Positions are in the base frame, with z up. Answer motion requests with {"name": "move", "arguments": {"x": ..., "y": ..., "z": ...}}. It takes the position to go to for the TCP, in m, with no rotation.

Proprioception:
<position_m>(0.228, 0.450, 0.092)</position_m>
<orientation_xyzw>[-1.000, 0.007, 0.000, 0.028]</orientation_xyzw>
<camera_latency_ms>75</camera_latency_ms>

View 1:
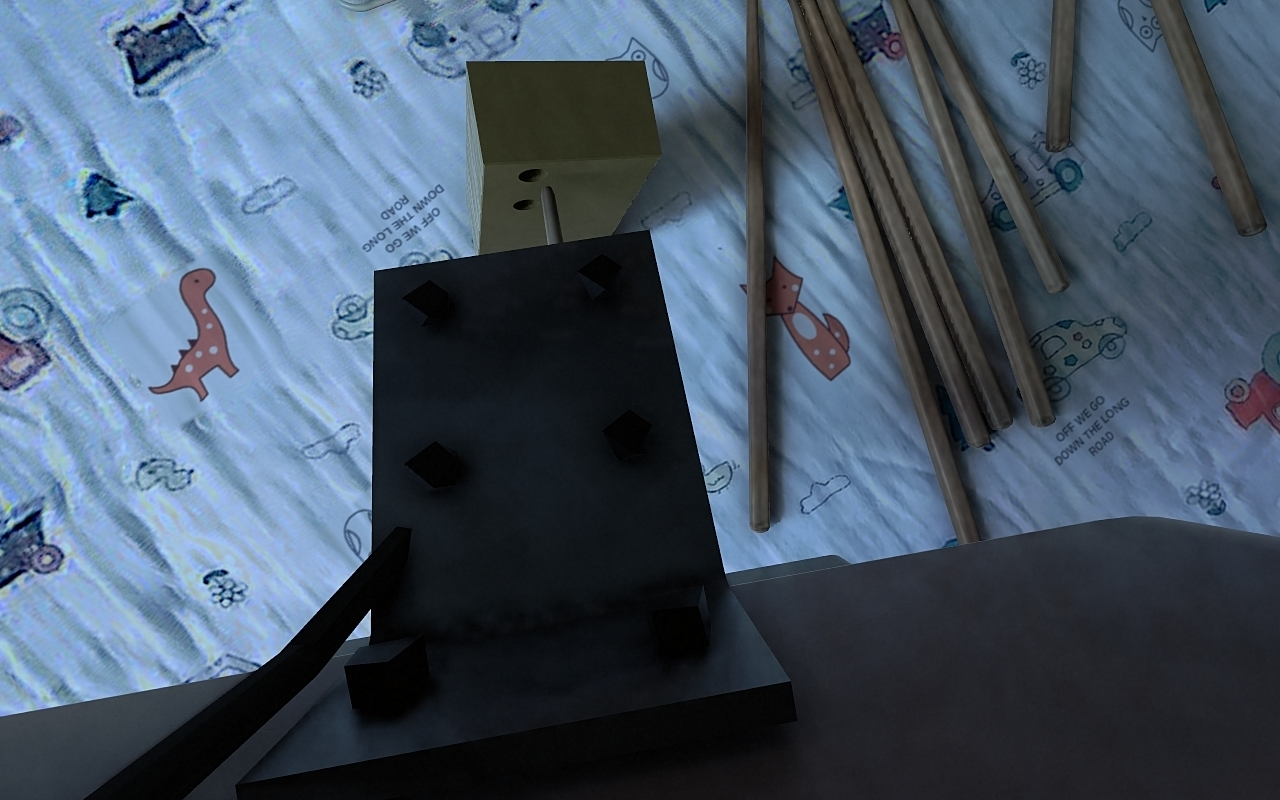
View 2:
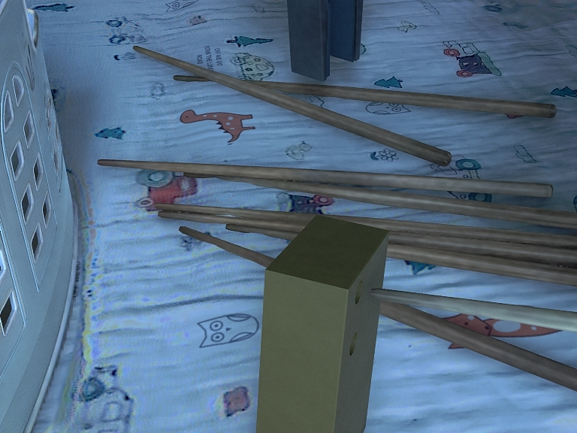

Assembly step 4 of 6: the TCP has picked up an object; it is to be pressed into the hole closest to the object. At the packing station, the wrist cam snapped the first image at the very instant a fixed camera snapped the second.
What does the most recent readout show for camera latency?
75 ms

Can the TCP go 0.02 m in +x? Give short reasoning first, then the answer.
Now at (0.228, 0.450, 0.092)
Move by (0.020, 0.000, 0.000)
x: 0.228 + 0.020 = 0.248
y: 0.450 + 0.000 = 0.450
z: 0.092 + 0.000 = 0.092
Answer: {"name": "move", "arguments": {"x": 0.248, "y": 0.450, "z": 0.092}}
